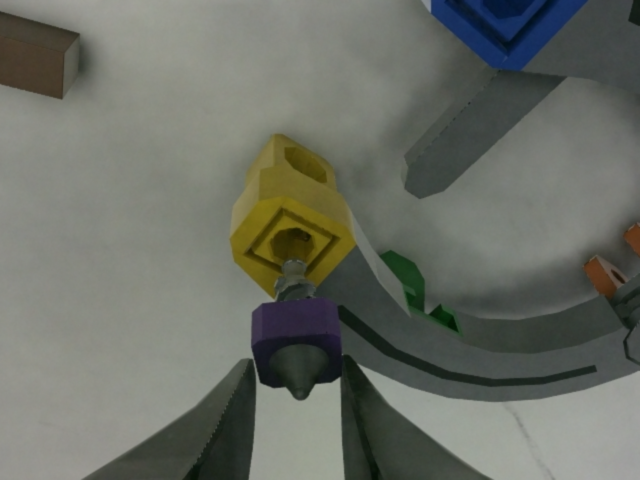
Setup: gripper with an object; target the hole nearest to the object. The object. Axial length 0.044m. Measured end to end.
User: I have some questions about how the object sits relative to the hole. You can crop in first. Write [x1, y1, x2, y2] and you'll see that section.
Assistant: [190, 180, 360, 350]
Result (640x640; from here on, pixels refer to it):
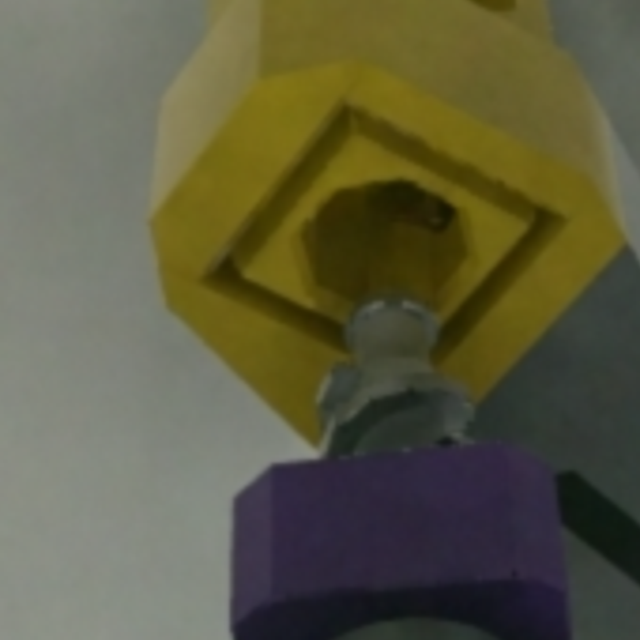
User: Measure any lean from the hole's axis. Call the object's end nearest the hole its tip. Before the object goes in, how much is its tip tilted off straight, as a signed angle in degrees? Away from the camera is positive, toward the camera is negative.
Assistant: -4°
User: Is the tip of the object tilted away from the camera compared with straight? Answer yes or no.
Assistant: no
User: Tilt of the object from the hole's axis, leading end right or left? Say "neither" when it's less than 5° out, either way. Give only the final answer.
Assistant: neither
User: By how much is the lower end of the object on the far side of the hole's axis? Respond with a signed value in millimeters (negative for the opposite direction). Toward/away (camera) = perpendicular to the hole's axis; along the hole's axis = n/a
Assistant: +4.4
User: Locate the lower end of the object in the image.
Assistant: (390, 306)
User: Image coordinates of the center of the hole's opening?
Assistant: (385, 251)
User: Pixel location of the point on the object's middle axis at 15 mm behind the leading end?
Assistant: (398, 457)
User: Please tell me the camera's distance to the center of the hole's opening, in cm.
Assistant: 15.8 cm
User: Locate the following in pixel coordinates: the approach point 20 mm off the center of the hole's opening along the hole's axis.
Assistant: (391, 439)
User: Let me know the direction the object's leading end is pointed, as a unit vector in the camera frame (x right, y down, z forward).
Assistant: [-0.07, -0.68, 0.73]
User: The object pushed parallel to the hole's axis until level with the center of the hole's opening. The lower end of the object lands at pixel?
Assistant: (389, 296)
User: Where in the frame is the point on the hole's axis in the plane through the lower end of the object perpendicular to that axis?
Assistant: (385, 262)
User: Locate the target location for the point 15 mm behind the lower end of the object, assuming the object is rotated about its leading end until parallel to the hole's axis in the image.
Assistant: (394, 446)
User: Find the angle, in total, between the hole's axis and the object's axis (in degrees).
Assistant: 5
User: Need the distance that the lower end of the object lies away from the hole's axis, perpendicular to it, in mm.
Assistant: 4.4
